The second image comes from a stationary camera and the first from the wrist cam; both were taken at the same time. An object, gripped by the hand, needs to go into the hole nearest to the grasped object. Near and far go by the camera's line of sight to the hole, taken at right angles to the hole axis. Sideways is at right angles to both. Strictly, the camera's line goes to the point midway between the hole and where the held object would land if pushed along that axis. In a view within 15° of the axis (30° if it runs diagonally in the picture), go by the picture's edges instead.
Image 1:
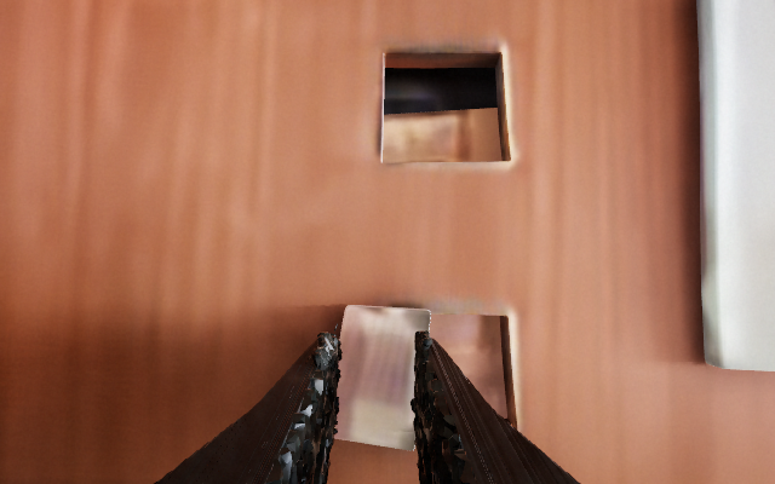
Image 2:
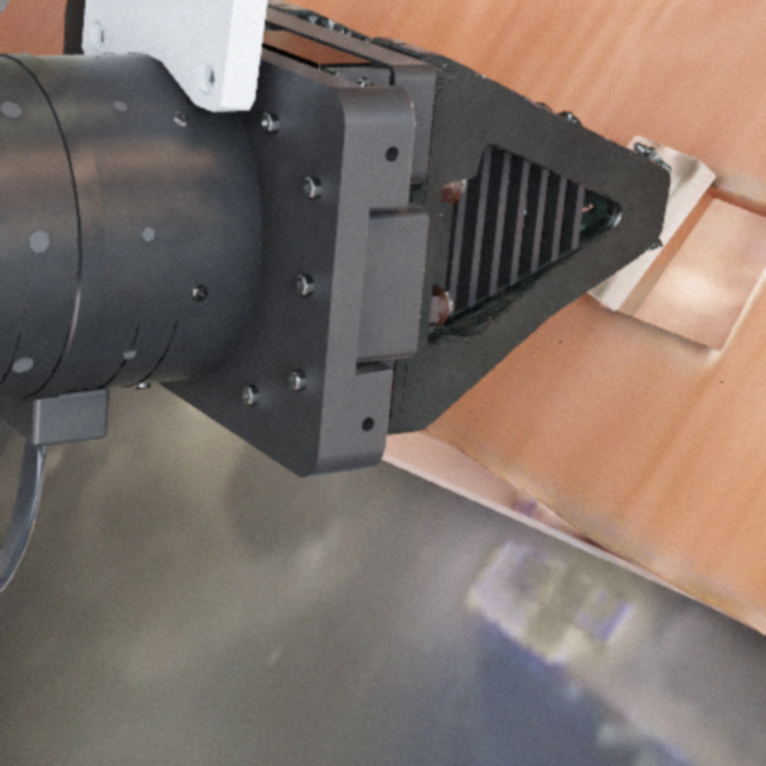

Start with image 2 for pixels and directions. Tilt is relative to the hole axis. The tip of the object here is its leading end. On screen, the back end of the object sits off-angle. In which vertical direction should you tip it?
Down

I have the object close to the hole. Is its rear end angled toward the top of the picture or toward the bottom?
Top

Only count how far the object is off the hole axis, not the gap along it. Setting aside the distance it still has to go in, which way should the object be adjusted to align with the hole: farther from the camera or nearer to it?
Nearer

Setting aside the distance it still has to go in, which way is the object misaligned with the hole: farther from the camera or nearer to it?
Farther
